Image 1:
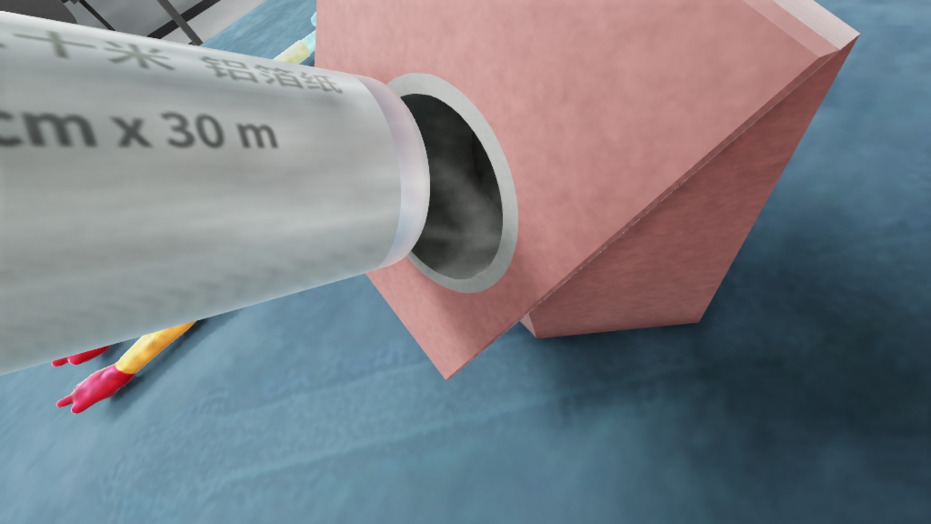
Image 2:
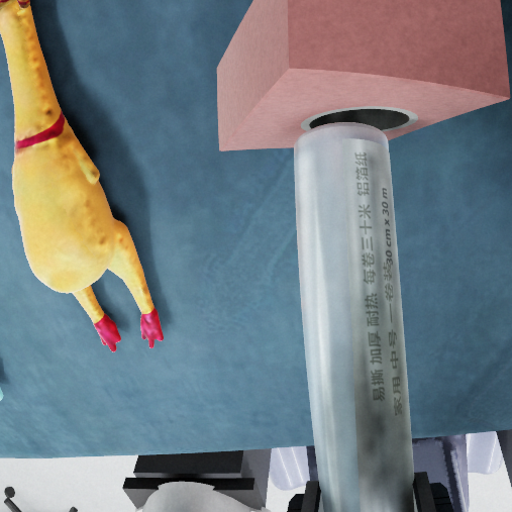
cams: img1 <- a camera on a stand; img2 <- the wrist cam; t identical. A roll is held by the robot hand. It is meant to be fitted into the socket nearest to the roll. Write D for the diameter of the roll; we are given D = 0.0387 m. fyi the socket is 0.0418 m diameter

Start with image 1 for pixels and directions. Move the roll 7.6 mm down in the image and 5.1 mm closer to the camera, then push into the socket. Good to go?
No. Swing the roll's rear end 11° down in the image and 7° farther from the camera, pivoting on its leading end. Then make that move, and guide it straight in.
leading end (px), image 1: [374, 177]
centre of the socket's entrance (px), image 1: [429, 195]
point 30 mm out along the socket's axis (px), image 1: [301, 246]
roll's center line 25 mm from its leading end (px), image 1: [247, 184]
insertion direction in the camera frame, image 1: [0.69, -0.41, 0.60]
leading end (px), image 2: [340, 140]
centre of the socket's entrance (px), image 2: [359, 122]
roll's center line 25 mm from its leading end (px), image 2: [343, 196]
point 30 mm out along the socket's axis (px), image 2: [363, 189]
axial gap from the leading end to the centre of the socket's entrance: 8.6 mm
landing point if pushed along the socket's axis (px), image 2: [339, 121]
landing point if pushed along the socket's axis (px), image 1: [405, 167]
